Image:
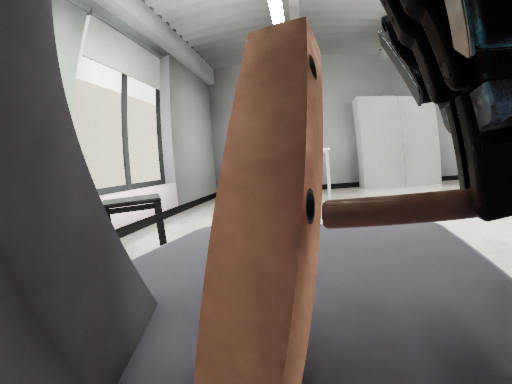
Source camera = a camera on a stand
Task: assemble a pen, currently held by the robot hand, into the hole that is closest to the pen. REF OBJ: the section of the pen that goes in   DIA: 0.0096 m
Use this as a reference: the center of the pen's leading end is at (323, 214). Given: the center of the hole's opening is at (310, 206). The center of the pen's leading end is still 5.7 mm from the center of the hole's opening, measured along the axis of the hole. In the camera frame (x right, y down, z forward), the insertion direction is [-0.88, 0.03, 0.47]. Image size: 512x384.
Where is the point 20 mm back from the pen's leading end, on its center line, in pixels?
(384, 210)
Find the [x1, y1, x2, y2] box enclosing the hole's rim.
[306, 191, 314, 221]
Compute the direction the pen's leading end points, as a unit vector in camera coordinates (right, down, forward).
[-0.90, 0.08, 0.42]
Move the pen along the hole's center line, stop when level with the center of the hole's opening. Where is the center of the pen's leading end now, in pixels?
(307, 214)
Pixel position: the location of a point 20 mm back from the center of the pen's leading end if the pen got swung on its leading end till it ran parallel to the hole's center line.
(384, 214)
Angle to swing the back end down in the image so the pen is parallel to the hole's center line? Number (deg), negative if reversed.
3
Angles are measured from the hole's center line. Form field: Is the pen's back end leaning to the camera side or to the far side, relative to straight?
The back end leans 3° to the far side.
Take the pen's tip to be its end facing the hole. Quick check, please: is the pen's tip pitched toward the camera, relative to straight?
Yes
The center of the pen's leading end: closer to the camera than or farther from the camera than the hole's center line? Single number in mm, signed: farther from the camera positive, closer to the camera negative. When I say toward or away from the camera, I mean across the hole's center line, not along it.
-4.0
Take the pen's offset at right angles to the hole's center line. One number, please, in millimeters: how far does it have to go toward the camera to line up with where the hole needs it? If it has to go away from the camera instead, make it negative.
-4.0 mm
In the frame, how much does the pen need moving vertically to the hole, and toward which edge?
2.9 mm, toward the top edge
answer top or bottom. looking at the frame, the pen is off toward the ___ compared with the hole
bottom
